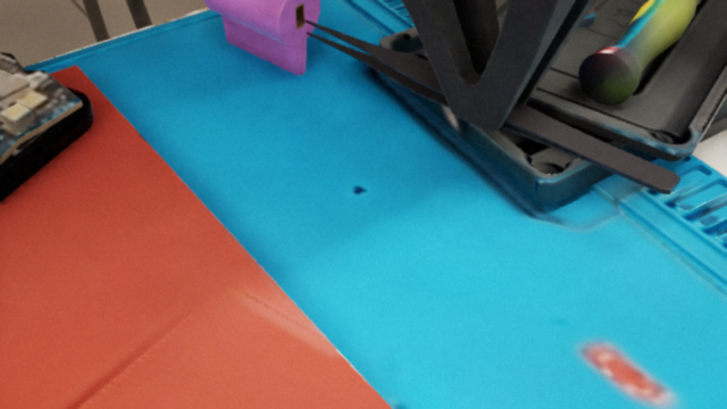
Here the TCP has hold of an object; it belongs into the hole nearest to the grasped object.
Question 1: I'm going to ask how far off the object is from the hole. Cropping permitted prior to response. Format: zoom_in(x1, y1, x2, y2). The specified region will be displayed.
zoom_in(280, 0, 400, 120)
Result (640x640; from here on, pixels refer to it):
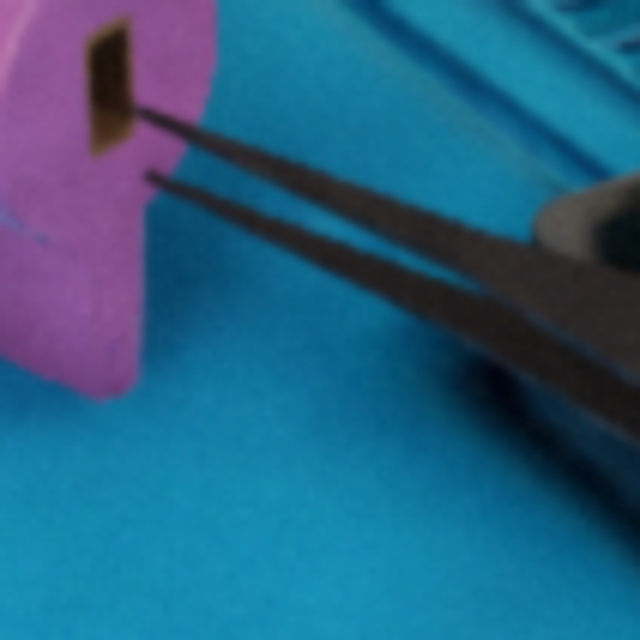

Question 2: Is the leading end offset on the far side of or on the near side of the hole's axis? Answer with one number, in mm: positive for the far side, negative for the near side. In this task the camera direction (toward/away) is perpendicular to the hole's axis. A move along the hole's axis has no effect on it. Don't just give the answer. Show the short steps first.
Leading end at [139, 142], hole at [110, 86]
Gap along the axis ≈ 2.5 mm
Pushed straight in, it lands at [108, 128]
Its miss has a component of 14.6 px to the far side
Scale that way ≈ 10.07 px/mm
Offset = 14.6 / 10.07 = 1.4 mm
So: 1.4

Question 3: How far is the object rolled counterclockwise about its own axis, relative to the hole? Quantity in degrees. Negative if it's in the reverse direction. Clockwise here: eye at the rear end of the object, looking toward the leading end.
7

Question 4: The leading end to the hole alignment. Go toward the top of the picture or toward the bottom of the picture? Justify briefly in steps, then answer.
Leading end at [139, 142], hole at [110, 86]
Gap along the axis ≈ 2.5 mm
Pushed straight in, it lands at [108, 128]
Its miss has a component of 39.0 px toward the bottom of the picture
Scale that way ≈ 16.99 px/mm
Offset = 39.0 / 16.99 = 2.3 mm
So: Up
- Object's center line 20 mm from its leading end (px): [397, 250]
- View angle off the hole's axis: 53 deg
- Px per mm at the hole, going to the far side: 10.1
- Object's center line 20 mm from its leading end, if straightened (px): [399, 256]
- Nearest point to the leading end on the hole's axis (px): [141, 100]
